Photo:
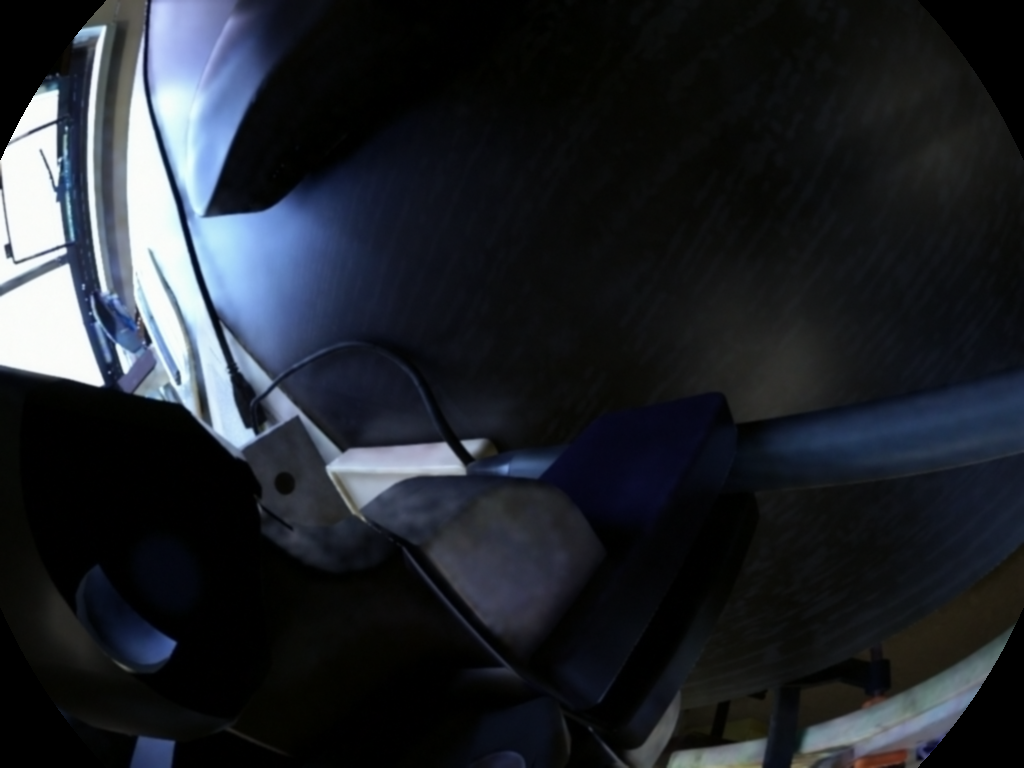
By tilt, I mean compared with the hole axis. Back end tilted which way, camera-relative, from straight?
Toward the camera.

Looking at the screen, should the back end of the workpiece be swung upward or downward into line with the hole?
upward

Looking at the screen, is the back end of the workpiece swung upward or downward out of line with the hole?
downward

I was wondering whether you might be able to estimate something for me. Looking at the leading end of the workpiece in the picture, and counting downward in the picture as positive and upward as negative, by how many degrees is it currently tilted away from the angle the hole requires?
-3°
